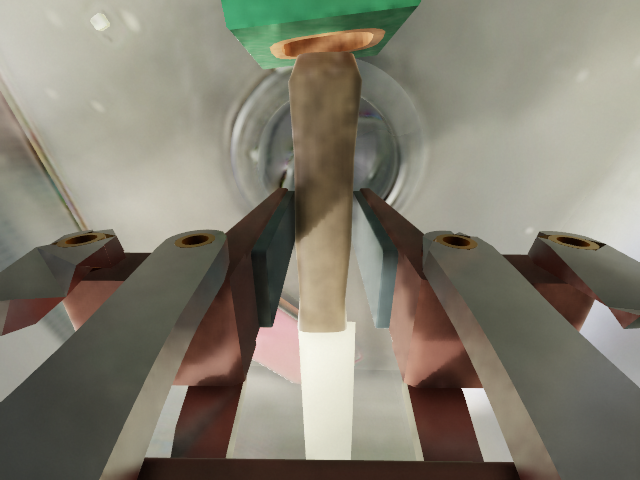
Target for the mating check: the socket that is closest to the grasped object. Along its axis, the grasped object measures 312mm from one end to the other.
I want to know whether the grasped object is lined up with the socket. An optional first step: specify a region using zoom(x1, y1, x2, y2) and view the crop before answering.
zoom(80, 0, 460, 380)
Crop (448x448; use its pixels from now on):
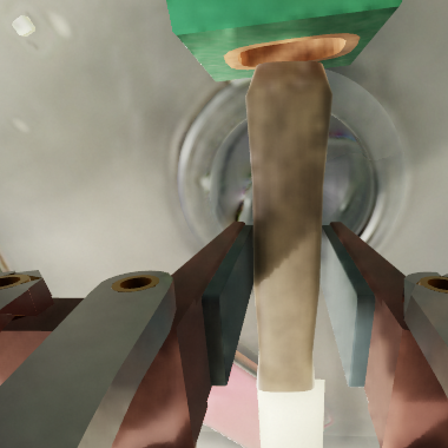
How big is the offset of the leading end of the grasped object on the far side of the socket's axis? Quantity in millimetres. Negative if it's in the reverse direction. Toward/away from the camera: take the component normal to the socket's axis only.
2.9
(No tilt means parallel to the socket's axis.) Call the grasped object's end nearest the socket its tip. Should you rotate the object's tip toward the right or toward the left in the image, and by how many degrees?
Toward the left, 6°
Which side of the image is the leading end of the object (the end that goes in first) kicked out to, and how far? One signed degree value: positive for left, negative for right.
-6°
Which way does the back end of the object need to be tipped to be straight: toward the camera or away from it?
The back end needs to be tipped away from the camera.
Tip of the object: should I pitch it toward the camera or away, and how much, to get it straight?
Toward, 4°
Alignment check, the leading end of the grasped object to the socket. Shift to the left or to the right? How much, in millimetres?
right, 0.5 mm
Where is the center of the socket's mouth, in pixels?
(290, 53)
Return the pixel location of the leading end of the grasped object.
(289, 63)
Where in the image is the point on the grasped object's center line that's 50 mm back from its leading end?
(287, 241)
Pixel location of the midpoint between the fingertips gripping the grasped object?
(287, 252)
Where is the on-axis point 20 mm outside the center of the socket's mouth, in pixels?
(297, 136)
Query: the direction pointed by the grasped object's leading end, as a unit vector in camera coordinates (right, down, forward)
[0.01, -0.94, -0.34]
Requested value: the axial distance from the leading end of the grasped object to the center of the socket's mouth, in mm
1.5 mm
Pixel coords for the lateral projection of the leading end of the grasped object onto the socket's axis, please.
(291, 60)
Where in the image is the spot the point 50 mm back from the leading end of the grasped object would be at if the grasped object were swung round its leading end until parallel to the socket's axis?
(304, 238)
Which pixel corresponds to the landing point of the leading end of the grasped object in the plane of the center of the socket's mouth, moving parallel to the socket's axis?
(289, 57)
